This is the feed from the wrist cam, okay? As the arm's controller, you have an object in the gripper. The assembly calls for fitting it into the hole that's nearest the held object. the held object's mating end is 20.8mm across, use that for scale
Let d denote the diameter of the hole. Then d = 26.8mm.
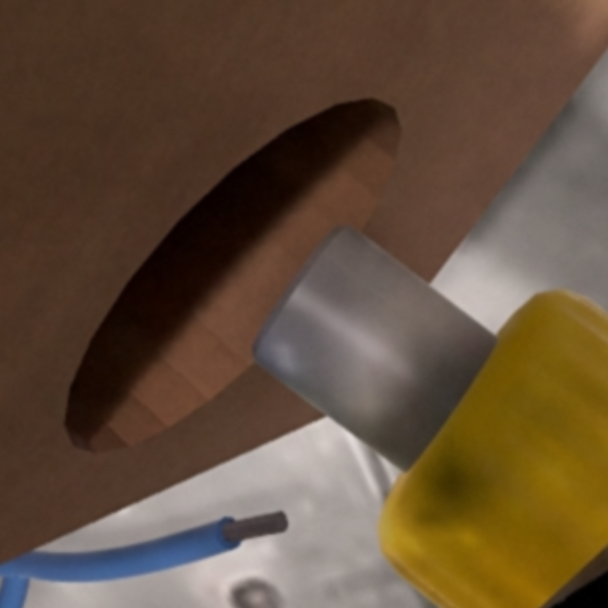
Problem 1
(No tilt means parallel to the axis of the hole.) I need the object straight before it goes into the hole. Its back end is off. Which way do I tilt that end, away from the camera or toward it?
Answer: Toward the camera.
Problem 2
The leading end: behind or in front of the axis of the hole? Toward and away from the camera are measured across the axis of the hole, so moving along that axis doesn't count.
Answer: behind
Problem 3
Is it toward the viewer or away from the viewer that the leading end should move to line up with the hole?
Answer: toward
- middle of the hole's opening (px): [242, 283]
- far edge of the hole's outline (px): [291, 324]
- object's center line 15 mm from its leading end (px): [490, 434]
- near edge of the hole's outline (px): [174, 225]
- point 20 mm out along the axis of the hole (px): [495, 513]
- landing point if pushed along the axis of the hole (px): [275, 270]
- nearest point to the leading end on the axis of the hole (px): [261, 300]
